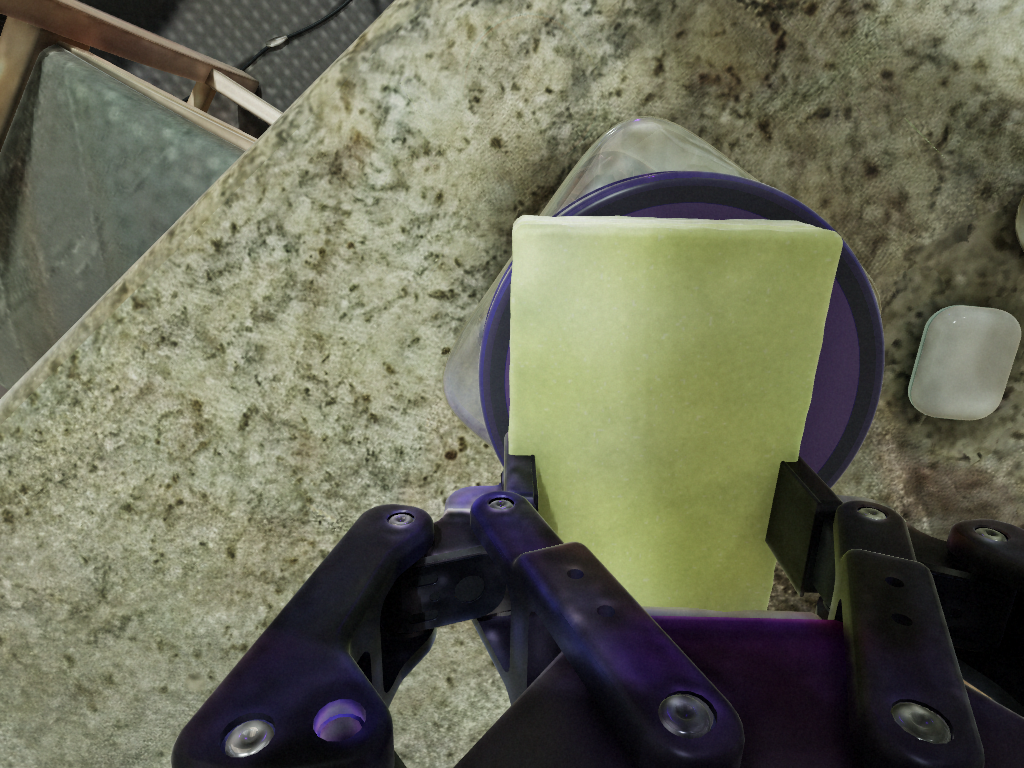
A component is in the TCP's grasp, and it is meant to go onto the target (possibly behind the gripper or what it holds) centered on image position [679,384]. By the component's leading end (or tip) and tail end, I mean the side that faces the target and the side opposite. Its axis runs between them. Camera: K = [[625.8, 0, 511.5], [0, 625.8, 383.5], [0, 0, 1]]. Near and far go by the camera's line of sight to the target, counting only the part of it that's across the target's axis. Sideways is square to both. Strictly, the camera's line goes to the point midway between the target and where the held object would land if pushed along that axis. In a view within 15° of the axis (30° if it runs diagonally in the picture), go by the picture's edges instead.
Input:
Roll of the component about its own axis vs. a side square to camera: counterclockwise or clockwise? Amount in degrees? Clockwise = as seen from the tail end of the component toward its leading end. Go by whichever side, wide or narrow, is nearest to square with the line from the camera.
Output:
Clockwise, 23 degrees
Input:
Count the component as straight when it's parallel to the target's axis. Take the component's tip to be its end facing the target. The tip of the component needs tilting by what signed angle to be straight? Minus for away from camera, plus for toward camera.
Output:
-6°
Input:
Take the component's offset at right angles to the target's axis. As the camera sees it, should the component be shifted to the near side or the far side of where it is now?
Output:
the near side
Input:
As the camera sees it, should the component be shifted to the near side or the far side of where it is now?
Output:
the near side
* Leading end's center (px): (637, 436)
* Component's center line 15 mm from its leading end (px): (647, 463)
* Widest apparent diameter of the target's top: 410 px
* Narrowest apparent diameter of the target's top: 379 px
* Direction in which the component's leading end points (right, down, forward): [0.02, -0.37, 0.93]
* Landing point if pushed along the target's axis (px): (631, 421)
